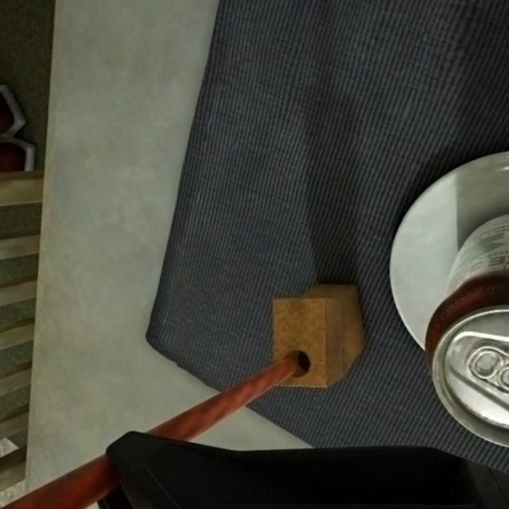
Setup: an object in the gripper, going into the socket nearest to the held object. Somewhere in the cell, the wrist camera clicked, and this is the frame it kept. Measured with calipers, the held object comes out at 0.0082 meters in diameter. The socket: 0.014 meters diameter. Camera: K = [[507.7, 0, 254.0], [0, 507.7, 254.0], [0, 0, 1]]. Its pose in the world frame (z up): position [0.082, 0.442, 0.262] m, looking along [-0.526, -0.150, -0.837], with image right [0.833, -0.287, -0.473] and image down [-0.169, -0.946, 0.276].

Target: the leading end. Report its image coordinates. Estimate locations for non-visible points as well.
[288, 366]
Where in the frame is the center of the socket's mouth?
[296, 363]
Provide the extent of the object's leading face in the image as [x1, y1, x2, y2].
[280, 358, 296, 375]
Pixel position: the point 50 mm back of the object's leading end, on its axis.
[253, 387]
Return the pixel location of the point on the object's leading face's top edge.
[288, 358]
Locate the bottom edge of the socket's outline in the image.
[296, 377]
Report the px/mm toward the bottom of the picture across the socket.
2.0
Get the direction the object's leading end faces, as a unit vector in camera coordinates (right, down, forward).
[0.35, 0.04, 0.94]
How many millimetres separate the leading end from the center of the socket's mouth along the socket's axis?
Can't tell exactly from nearly end-on: roughly 0 to 17 mm. A look from the side would settle it.
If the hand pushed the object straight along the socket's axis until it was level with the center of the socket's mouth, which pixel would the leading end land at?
[292, 365]
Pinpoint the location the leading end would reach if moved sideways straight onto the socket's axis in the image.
[292, 364]
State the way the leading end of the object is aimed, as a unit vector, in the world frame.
[-0.21, -0.28, -0.94]
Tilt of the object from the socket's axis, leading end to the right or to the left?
right
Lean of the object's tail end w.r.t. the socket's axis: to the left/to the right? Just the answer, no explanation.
left
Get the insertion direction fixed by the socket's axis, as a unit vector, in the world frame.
[-0.25, -0.35, -0.90]
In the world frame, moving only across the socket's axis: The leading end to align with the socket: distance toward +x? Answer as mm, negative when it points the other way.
2.1
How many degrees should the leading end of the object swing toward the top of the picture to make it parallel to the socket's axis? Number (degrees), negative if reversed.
-5
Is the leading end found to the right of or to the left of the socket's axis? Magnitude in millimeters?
left, 2.1 mm
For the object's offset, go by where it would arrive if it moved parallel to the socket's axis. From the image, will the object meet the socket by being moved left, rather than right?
No
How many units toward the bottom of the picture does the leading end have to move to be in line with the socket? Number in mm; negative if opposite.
-1.0
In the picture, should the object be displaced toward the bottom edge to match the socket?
No
